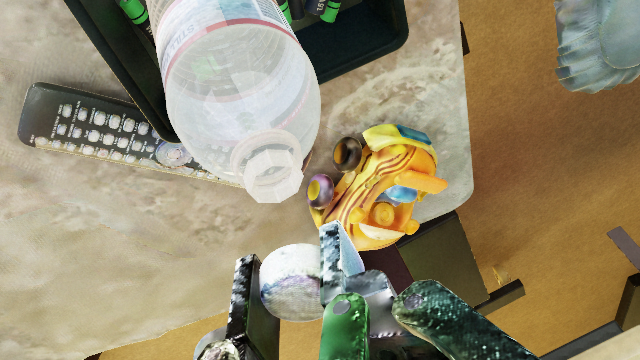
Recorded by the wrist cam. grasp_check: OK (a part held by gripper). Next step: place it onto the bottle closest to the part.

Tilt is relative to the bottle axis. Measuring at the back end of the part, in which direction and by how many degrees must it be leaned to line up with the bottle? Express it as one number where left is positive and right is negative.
-12°
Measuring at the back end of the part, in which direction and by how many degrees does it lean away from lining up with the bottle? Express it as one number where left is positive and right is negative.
+12°
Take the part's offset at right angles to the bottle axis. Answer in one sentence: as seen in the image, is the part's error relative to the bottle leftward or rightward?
Its error is leftward.
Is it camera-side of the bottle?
No.
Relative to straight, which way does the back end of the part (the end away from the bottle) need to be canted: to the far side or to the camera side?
Far side
